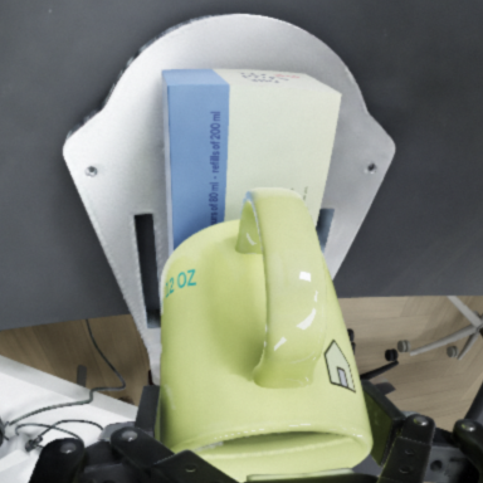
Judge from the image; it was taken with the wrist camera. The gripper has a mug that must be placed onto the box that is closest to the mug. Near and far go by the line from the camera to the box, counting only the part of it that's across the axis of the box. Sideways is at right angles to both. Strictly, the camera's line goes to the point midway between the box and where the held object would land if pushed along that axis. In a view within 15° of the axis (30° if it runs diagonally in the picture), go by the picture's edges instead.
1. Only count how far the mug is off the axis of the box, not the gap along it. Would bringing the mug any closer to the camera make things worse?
Yes
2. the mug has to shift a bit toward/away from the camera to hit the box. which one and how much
away, 4 mm
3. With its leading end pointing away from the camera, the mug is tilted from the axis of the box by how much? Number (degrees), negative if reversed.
-4
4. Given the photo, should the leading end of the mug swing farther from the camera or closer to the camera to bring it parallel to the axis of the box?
farther
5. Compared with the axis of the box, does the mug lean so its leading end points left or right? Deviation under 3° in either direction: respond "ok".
right
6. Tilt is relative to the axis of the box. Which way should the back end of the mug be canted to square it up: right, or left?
It should be canted right.
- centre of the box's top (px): [241, 279]
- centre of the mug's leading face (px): [245, 283]
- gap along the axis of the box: 8 mm
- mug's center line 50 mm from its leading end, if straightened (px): [269, 359]
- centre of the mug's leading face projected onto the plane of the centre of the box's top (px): [241, 274]
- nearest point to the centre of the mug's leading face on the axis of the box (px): [245, 289]
